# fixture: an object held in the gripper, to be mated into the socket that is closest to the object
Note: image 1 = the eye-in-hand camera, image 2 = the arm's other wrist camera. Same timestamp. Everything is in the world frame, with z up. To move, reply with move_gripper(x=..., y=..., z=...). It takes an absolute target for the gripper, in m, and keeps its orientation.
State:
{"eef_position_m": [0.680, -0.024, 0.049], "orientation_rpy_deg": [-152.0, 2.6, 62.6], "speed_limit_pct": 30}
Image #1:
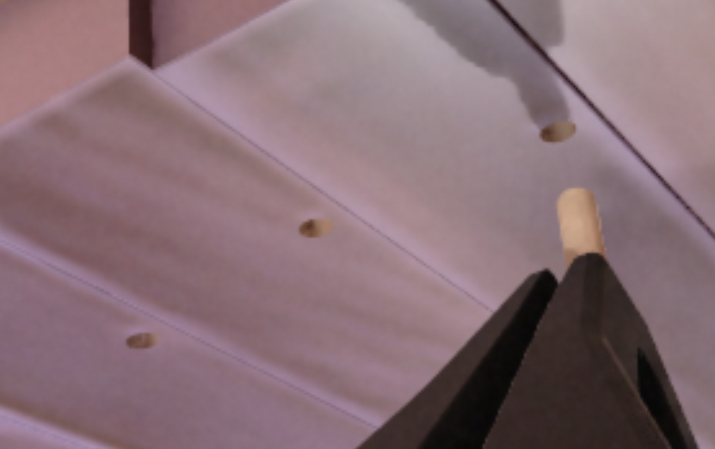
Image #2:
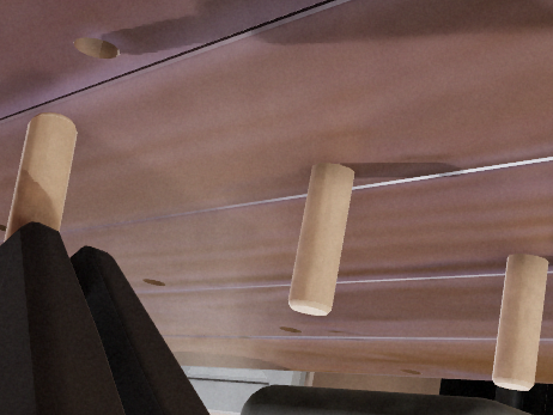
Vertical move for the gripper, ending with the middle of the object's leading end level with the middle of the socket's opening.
move_gripper(x=0.680, y=-0.024, z=0.040)
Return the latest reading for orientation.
[-152.0, 2.6, 62.6]
